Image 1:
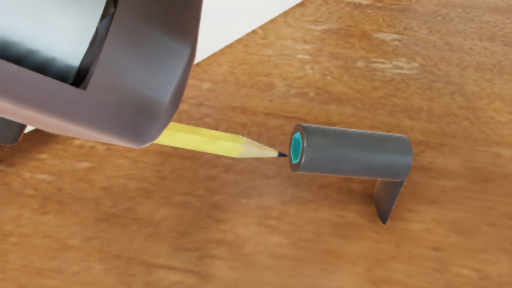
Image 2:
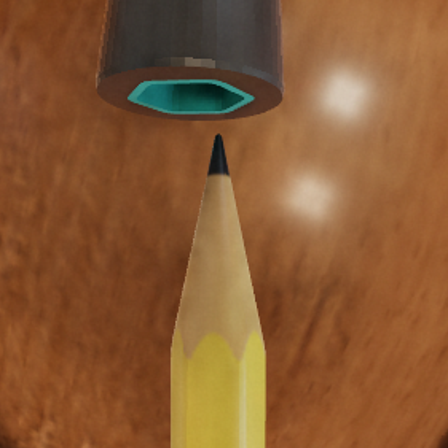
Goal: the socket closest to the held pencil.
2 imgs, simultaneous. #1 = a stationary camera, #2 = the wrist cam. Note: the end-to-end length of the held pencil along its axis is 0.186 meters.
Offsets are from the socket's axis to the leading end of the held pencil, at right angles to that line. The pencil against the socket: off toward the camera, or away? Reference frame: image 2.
away
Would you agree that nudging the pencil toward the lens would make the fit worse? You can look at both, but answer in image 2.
No
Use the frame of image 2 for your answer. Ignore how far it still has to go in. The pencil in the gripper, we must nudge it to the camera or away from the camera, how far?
To the camera, 1.4 mm.
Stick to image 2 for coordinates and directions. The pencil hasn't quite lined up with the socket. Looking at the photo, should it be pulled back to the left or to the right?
It should be pulled back to the left.
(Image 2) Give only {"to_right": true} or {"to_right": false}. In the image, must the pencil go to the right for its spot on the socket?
{"to_right": false}
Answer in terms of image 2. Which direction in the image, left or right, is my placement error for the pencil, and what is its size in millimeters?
Right, 2.8 mm
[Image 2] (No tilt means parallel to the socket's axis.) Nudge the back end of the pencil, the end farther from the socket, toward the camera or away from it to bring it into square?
Away from it
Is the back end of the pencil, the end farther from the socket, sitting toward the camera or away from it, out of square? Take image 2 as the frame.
Toward the camera
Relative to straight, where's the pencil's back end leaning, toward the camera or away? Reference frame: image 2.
It's leaning toward the camera.
